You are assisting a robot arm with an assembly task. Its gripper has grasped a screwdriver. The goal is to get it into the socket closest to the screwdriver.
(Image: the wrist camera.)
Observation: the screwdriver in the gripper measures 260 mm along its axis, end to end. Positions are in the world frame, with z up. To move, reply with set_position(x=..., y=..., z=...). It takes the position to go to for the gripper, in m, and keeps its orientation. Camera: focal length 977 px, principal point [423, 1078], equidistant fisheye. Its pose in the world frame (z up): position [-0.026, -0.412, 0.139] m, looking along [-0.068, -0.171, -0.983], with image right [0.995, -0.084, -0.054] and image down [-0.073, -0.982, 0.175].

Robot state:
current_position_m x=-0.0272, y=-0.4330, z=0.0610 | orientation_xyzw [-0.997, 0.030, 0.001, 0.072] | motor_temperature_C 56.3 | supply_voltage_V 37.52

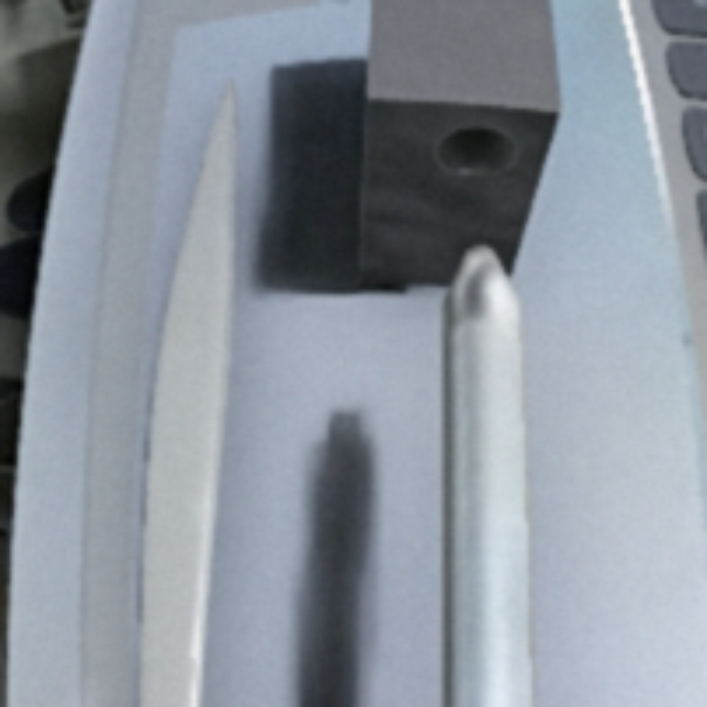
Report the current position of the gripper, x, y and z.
x=-0.0272, y=-0.4330, z=0.0610

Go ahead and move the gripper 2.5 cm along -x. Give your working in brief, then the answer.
Now at x=-0.0272, y=-0.4330, z=0.0610
Move by x=-0.0250, y=0.0000, z=0.0000
x: -0.0272 - 0.0250 = -0.0522
y: -0.4330 + 0.0000 = -0.4330
z: 0.0610 + 0.0000 = 0.0610
Answer: set_position(x=-0.0522, y=-0.4330, z=0.0610)

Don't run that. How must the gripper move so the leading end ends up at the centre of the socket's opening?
set_position(x=-0.0256, y=-0.4134, z=0.0564)
